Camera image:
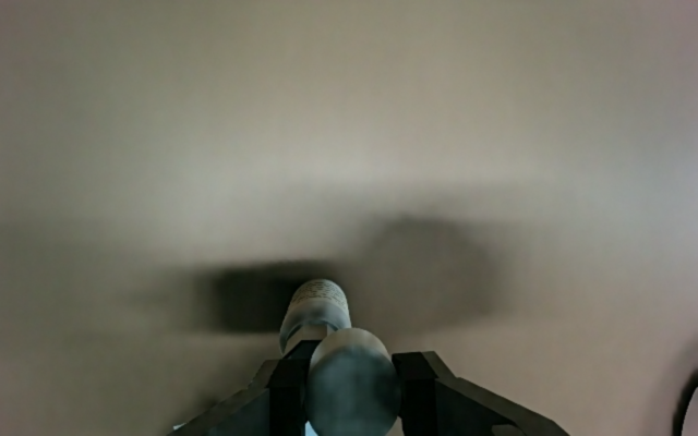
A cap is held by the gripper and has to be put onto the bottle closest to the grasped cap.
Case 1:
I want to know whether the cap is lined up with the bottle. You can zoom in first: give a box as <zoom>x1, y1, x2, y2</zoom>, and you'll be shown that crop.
<zoom>270, 226, 480, 436</zoom>
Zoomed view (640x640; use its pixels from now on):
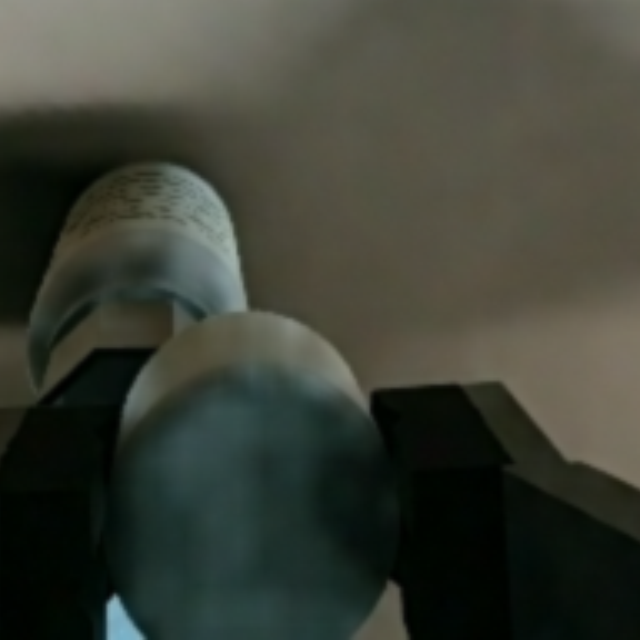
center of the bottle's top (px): [131, 436]
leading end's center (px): [244, 438]
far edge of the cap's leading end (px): [248, 572]
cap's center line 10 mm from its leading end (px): [251, 496]
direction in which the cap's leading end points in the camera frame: [-0.06, 0.09, 0.99]
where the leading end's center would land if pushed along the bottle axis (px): [242, 420]
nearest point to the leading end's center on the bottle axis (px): [130, 455]
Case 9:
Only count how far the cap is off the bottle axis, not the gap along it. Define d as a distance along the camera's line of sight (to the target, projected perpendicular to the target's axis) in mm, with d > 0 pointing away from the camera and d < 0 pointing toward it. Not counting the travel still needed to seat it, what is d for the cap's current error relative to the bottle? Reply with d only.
-0.8
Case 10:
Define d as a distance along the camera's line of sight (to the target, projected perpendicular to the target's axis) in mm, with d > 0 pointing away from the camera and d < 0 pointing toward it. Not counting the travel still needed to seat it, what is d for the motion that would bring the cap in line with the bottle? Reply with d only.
0.8
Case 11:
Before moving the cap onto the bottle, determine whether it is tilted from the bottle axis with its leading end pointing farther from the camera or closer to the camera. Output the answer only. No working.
farther
